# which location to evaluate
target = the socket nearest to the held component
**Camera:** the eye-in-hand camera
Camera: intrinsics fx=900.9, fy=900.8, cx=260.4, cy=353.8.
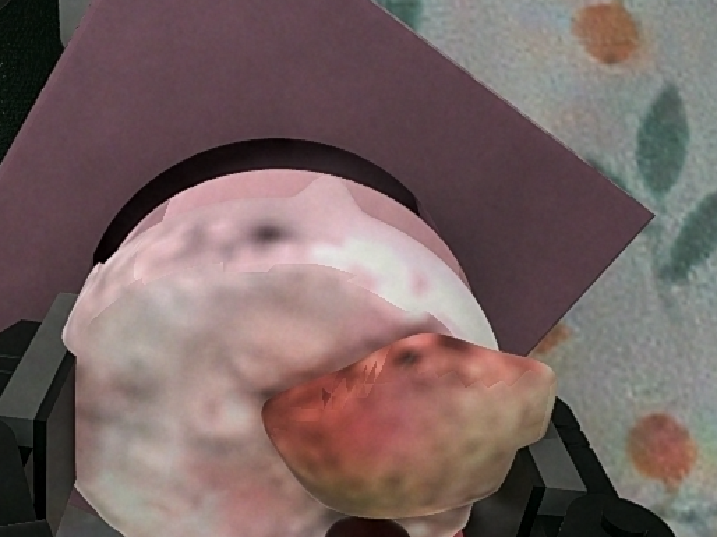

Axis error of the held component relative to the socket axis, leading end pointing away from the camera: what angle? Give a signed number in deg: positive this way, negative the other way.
-6

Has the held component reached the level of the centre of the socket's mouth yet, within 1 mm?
No

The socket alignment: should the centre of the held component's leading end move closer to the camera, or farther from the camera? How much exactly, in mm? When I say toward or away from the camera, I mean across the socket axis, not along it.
5.8 mm farther

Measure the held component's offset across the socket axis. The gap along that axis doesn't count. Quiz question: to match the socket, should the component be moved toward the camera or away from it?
Away from it

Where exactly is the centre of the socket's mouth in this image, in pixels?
(270, 321)

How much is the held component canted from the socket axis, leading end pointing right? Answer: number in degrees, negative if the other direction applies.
11

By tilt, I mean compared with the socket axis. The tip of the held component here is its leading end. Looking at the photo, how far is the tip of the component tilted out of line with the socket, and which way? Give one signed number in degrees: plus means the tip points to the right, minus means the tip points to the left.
11°

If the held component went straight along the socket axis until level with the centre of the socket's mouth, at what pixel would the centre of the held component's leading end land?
(276, 291)

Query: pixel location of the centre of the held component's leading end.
(286, 335)
